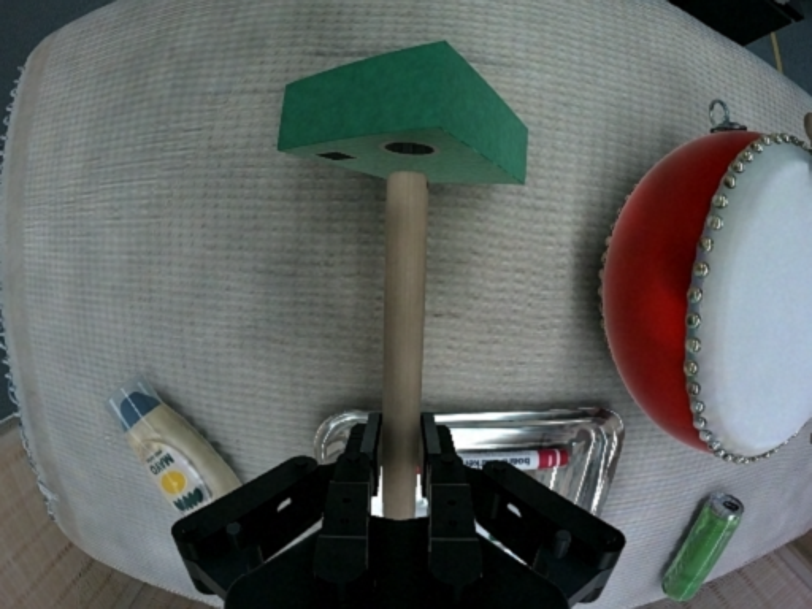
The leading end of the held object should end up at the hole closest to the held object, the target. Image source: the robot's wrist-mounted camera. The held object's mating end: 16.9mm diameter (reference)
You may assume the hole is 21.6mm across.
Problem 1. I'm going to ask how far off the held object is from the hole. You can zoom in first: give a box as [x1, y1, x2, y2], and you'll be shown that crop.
[300, 130, 550, 380]
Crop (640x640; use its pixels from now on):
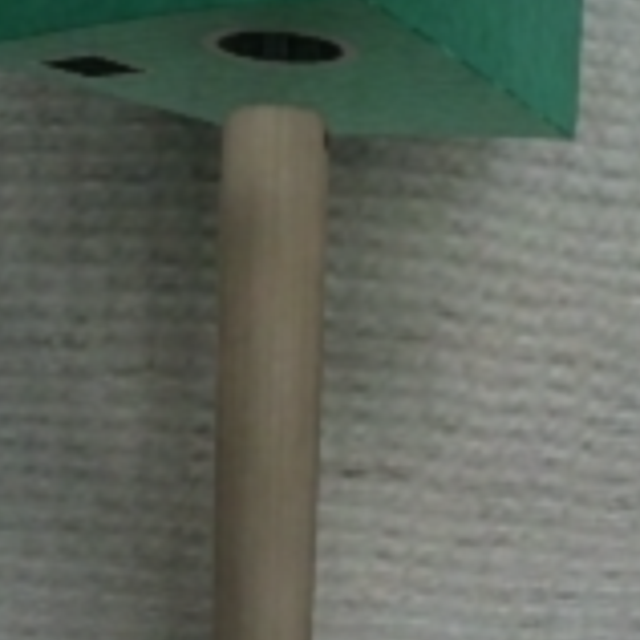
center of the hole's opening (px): (280, 48)
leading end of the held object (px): (276, 111)
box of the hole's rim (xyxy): [216, 31, 343, 63]
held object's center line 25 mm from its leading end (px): (272, 266)
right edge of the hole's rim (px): (344, 54)
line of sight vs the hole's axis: 76.1°
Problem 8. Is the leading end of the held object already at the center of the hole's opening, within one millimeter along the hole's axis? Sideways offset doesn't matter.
no
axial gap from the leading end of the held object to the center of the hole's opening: 12.9 mm
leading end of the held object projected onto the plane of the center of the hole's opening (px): (283, 34)
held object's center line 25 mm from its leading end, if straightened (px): (263, 266)
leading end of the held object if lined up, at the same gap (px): (273, 121)
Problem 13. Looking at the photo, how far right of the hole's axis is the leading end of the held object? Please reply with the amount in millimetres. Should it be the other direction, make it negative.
0.3
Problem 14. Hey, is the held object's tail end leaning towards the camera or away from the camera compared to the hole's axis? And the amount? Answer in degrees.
0.2° away
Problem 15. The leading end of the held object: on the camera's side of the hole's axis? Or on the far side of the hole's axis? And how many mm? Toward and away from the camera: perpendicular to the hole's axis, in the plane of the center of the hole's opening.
Hard to tell from this view: somewhere between 13.0 mm to the camera's side and 0.0 mm. I'd look again from closer, or from another side.
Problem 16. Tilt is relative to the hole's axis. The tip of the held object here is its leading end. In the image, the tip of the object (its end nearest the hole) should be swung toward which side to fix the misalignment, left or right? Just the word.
right
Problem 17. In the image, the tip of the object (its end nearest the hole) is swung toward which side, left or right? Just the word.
left
